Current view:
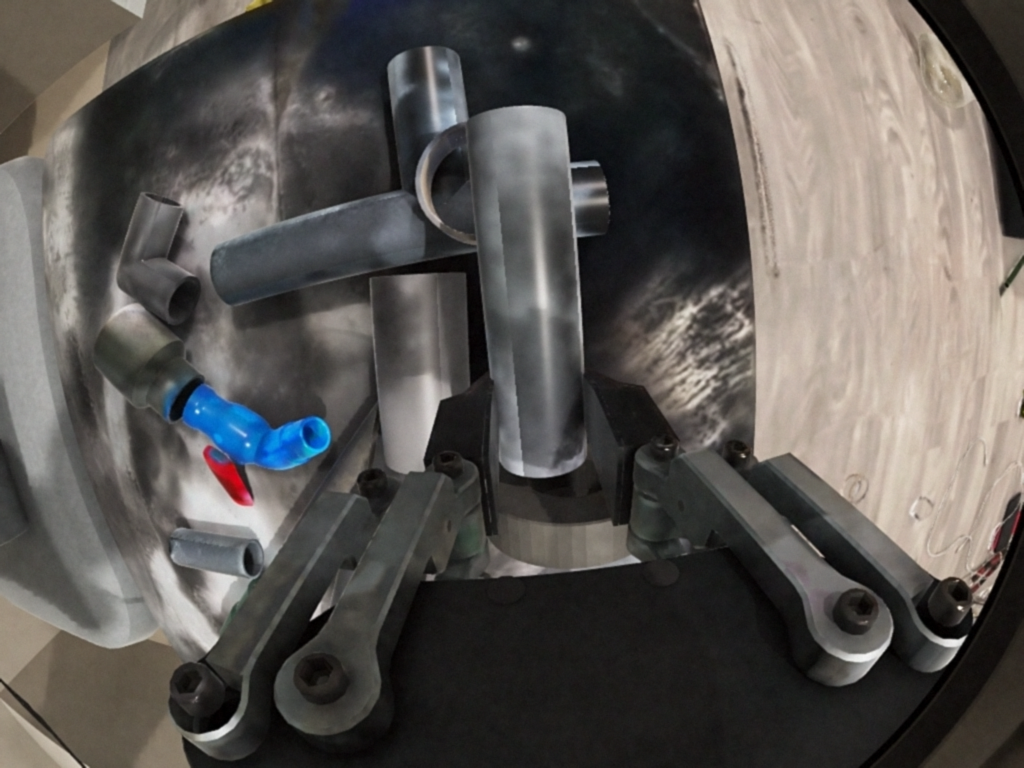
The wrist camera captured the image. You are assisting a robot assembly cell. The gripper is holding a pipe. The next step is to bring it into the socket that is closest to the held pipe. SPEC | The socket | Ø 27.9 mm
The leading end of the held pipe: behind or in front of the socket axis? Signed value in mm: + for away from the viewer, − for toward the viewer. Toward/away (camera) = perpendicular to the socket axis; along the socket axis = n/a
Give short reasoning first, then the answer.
Leading end at (543, 455), socket at (570, 476)
Gap along the axis ≈ 8.9 mm
Pushed straight in, it lands at (544, 481)
Its miss has a component of 3.9 px toward the viewer
Scale that way ≈ 1.38 px/mm
Offset = 3.9 / 1.38 = 2.8 mm
Answer: -2.8
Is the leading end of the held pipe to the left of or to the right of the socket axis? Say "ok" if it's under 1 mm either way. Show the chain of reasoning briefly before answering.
Leading end at (543, 455), socket at (570, 476)
Gap along the axis ≈ 8.9 mm
Pushed straight in, it lands at (544, 481)
Its miss has a component of 25.9 px to the left
Scale that way ≈ 3.14 px/mm
Offset = 25.9 / 3.14 = 8.2 mm
Answer: left
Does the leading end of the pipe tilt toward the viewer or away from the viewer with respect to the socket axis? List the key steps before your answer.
If it were straight, the pipe would be seen about 67° from end-on
It's seen about 62° from end-on
Its tail end leans 67 - 62 = 5° toward the viewer, so its leading end points away from the viewer
Answer: away
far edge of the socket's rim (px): (568, 459)
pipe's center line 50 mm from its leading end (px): (530, 292)
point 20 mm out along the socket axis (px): (567, 417)
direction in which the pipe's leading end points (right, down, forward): [0.09, 0.94, 0.32]
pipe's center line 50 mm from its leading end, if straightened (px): (531, 291)
